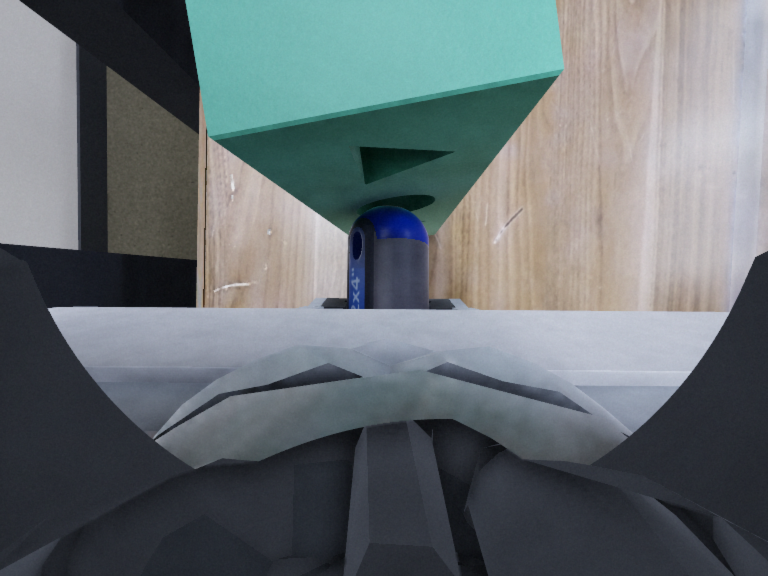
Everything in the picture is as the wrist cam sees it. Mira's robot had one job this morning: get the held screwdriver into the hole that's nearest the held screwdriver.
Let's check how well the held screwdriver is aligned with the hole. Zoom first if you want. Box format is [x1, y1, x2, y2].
[270, 180, 440, 350]
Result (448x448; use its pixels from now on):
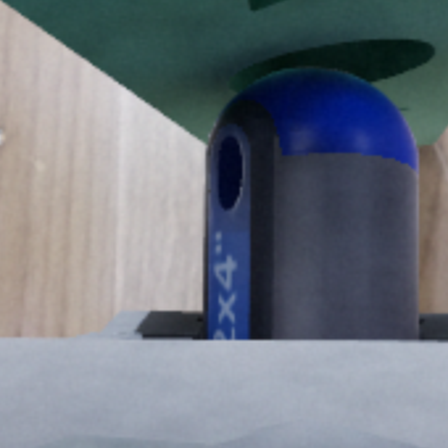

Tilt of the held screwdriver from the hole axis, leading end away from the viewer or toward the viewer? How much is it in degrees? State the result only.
Away, 8 deg

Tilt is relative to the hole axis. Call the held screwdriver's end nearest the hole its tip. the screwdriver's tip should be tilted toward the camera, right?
yes

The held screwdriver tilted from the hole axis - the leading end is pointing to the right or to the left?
Right

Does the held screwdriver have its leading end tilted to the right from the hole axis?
Yes
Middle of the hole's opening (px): [331, 70]
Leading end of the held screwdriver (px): [312, 78]
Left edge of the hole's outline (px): [227, 87]
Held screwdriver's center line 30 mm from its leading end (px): [311, 264]
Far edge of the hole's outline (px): [333, 90]
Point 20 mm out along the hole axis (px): [349, 190]
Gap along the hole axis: 1.6 mm
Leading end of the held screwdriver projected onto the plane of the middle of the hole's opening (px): [310, 68]
